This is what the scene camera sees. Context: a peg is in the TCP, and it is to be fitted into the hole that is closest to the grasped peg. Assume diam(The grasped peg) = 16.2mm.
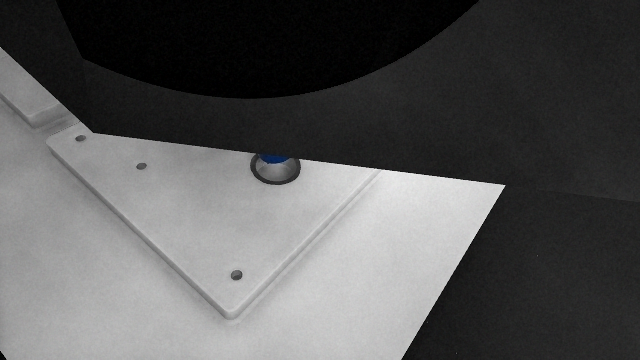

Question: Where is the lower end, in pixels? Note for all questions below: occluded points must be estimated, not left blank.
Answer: (276, 149)
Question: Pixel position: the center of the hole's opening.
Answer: (276, 165)
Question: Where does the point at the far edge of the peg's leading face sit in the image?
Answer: (277, 136)
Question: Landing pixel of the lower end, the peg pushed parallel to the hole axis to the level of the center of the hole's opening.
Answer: (276, 156)
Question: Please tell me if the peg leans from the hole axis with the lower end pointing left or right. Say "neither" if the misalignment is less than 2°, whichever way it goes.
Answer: Right
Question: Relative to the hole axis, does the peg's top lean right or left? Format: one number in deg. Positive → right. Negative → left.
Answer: -13
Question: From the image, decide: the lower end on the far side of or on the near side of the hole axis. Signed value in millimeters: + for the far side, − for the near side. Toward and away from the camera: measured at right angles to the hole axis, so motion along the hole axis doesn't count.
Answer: 5.3
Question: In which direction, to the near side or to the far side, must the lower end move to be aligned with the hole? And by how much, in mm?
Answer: Near side, 5.3 mm
